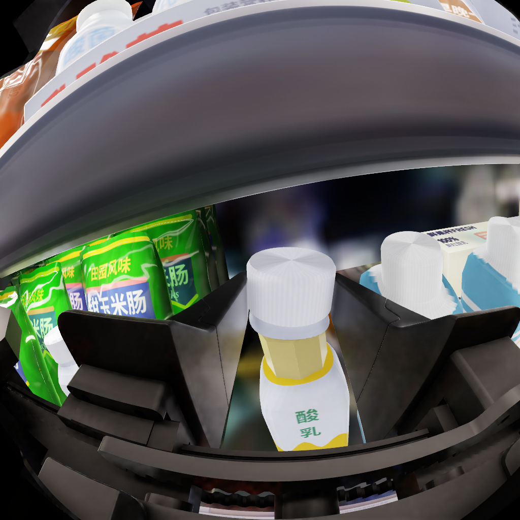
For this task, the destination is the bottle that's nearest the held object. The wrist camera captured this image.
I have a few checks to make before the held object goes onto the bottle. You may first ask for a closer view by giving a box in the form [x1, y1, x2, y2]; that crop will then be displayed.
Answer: [210, 230, 370, 390]
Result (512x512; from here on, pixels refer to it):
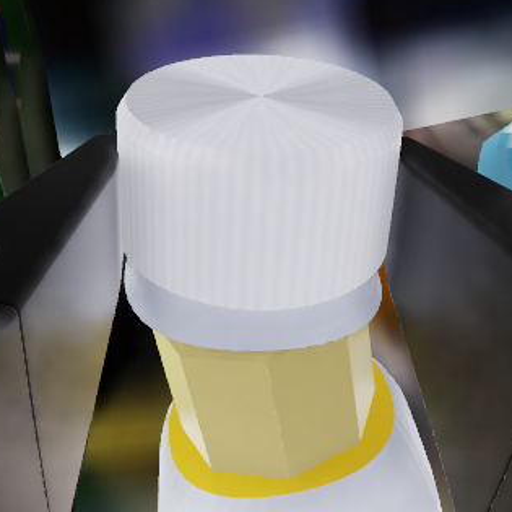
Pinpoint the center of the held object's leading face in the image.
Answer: (252, 270)
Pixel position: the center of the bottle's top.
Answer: (255, 296)
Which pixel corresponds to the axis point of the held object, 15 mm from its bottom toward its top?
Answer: (257, 176)
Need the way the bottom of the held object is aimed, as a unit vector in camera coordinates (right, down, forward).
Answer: [0.01, 0.93, 0.36]
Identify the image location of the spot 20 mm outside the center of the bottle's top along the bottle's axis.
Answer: (229, 173)
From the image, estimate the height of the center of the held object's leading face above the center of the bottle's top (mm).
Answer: 4.3
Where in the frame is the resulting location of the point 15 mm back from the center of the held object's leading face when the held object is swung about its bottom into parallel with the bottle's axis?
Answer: (232, 177)
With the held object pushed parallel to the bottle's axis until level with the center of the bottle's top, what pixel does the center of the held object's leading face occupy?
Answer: (257, 295)
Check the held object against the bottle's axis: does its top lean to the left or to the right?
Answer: right
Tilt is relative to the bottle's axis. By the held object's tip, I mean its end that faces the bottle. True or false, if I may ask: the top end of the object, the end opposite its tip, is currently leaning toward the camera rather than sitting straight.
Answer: True
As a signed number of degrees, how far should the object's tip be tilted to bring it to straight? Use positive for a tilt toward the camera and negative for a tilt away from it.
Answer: +2°
